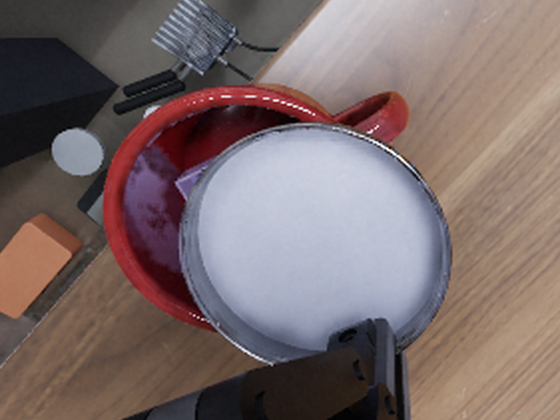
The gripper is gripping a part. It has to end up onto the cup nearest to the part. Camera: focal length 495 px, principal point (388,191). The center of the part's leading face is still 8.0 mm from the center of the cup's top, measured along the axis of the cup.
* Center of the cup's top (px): (245,221)
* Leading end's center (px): (321,243)
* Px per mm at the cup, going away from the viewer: 2.7
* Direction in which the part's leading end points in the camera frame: [0.04, -0.30, 0.95]
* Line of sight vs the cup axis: 21.9°
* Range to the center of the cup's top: 17.9 cm
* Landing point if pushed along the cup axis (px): (320,234)
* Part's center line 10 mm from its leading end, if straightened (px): (321,255)

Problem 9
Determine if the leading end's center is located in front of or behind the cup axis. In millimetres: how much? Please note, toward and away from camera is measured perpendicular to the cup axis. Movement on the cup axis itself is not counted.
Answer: Behind, 0.8 mm

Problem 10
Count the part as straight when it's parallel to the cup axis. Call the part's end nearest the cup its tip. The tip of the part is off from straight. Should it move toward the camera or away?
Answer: away

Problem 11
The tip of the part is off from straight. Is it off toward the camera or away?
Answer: toward

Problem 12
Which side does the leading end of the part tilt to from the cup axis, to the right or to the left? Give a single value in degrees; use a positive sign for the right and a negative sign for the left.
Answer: 9.9

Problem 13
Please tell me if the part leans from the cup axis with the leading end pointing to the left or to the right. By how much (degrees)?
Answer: Right, 9.9°
